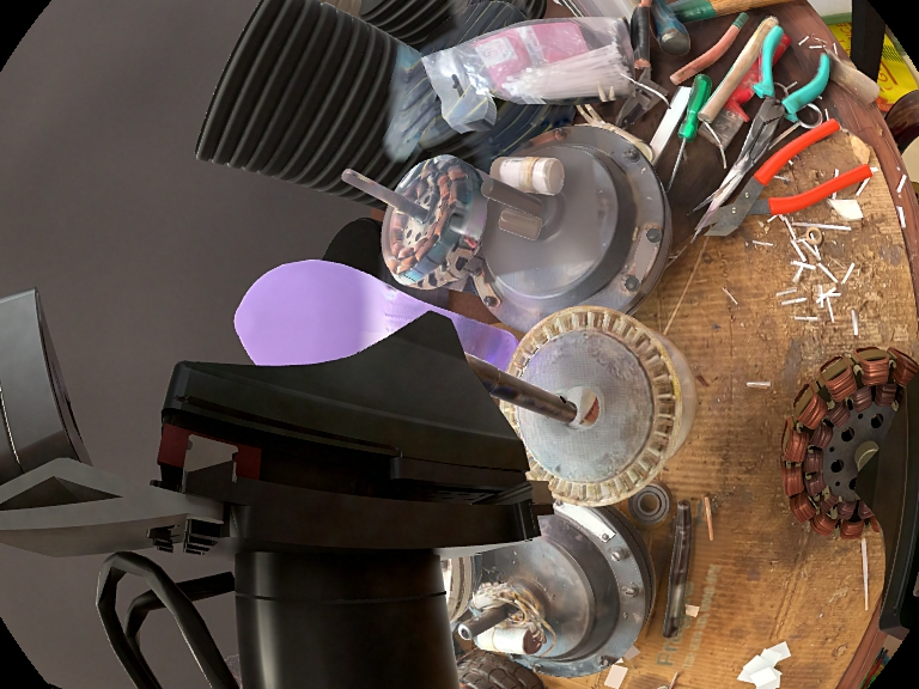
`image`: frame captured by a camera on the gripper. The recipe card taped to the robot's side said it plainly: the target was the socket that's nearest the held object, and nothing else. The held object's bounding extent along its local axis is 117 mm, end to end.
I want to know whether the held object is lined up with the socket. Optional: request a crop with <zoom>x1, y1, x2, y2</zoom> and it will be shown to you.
<zoom>500, 360, 620, 480</zoom>
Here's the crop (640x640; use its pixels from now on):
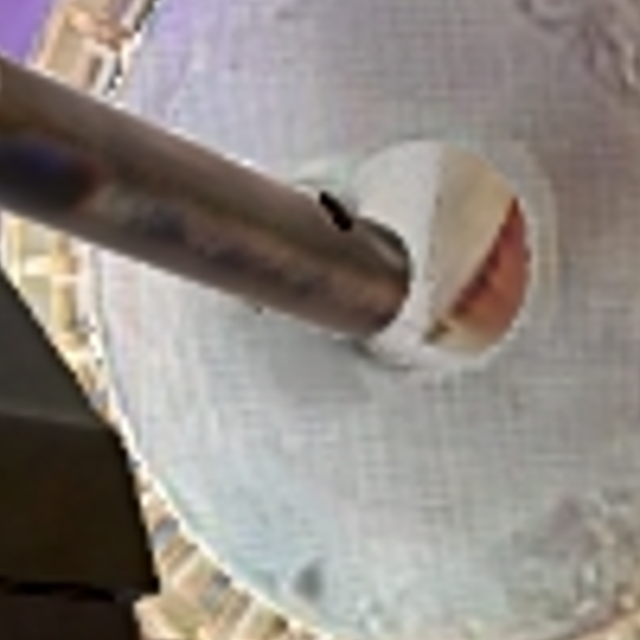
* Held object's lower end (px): [365, 282]
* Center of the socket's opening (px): [423, 256]
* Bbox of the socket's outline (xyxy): [321, 138, 530, 373]
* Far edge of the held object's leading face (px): [316, 293]
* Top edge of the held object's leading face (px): [367, 225]
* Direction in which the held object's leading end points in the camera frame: [0.77, 0.36, 0.53]
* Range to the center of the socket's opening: 23.2 cm
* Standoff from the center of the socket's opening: 4 mm
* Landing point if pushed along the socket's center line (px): [379, 280]

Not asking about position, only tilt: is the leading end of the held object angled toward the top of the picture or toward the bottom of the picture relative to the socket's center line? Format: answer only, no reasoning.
Down

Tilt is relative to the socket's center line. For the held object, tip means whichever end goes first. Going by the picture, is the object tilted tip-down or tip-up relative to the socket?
tip-down

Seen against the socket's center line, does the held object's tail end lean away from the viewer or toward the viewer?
Away

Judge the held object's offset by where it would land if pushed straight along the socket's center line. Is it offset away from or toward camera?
Away

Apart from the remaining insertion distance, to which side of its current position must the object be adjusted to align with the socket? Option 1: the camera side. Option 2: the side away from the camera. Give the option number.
1
